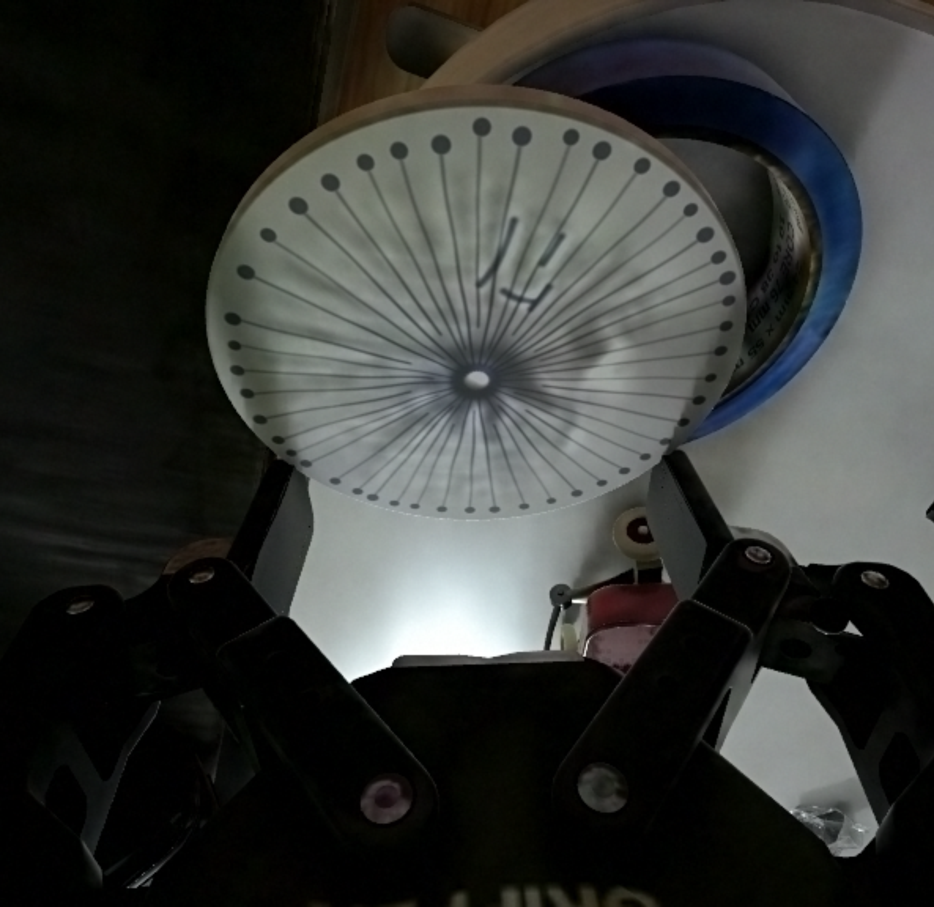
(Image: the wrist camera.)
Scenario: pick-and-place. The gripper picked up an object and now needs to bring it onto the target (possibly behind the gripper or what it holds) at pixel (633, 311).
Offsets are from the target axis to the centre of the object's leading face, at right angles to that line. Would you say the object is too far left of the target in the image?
Yes
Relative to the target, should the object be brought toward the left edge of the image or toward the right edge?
It should be brought toward the right edge.
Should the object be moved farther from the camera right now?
Yes
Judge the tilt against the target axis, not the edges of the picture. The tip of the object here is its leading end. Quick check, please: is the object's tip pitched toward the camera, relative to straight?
Yes
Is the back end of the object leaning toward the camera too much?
No
